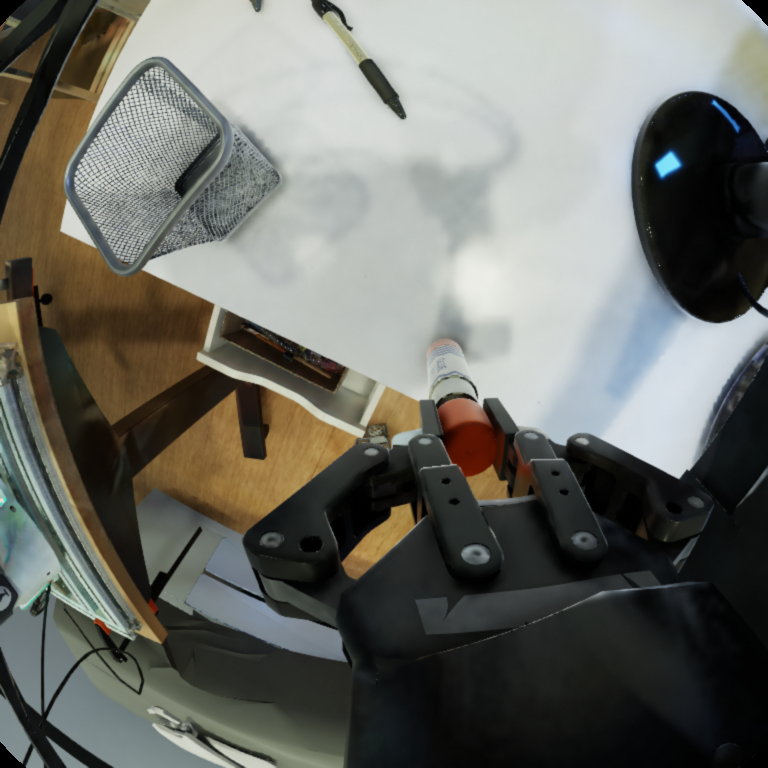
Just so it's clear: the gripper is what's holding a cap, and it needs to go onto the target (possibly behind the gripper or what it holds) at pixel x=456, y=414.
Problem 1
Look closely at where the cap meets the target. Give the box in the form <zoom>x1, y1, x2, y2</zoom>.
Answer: <zoom>380, 360, 500, 480</zoom>
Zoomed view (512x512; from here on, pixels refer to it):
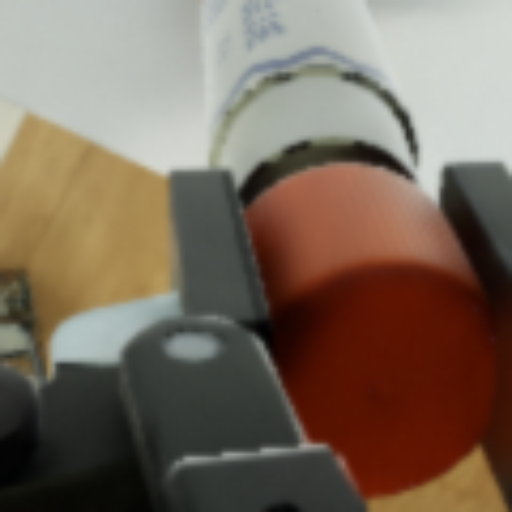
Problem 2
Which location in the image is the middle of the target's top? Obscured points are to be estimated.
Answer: (328, 232)
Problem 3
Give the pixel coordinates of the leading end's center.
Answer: (337, 277)
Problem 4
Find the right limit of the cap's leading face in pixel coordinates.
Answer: (455, 247)
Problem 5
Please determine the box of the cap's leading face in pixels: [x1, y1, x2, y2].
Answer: [215, 163, 457, 383]
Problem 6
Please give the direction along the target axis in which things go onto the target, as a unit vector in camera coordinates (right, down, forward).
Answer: [0.09, -0.36, 0.93]
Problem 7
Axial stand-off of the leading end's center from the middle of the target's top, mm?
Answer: 8.2 mm
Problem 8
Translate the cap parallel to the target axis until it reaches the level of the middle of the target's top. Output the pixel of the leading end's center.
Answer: (330, 243)
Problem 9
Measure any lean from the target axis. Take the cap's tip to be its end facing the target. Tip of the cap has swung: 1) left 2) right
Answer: 1
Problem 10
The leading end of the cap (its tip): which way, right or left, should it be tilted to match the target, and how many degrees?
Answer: Right, 4°
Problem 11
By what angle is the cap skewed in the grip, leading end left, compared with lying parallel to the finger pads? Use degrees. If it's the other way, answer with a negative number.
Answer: 1
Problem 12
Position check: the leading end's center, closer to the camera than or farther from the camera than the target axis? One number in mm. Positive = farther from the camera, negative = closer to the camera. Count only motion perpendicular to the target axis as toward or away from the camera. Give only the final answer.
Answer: 1.5
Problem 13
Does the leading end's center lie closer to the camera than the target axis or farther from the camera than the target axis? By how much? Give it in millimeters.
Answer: 1.5 mm farther
